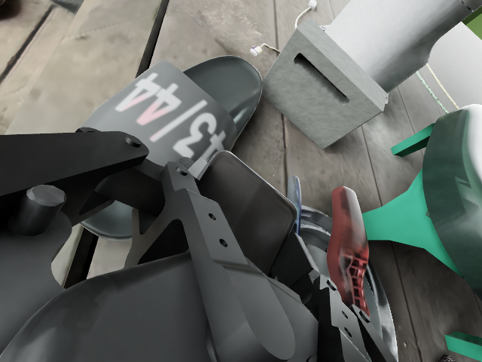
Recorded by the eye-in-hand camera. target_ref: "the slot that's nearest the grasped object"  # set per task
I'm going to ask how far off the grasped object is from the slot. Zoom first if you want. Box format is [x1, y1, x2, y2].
[130, 0, 400, 270]
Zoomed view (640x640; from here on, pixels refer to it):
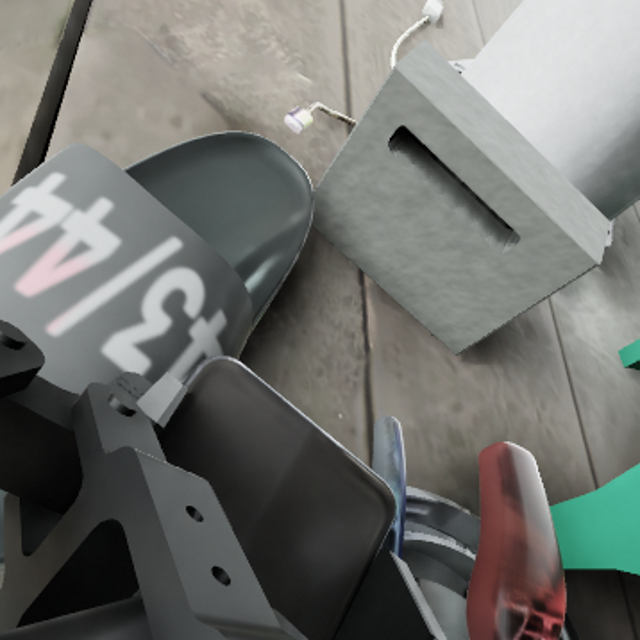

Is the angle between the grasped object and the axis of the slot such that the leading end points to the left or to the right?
Right

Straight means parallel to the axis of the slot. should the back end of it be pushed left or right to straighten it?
right

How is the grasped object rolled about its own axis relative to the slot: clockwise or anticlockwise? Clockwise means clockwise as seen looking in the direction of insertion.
Clockwise

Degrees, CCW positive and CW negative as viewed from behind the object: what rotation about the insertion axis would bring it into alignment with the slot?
4°

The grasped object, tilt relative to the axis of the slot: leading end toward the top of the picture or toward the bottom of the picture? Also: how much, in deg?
Up, 10°

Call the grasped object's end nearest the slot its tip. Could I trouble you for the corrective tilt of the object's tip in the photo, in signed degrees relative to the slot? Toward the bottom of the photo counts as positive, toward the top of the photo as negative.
+10°

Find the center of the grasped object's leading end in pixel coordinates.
[311, 424]

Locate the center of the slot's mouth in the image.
[453, 192]

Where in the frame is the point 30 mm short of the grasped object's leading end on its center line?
[256, 512]

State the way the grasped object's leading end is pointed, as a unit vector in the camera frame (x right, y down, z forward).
[0.52, -0.77, 0.37]

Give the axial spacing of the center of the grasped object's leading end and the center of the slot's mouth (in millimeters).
151.9 mm

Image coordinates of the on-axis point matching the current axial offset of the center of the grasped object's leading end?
[302, 420]

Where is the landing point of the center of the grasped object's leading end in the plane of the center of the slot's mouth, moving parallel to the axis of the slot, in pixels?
[459, 193]
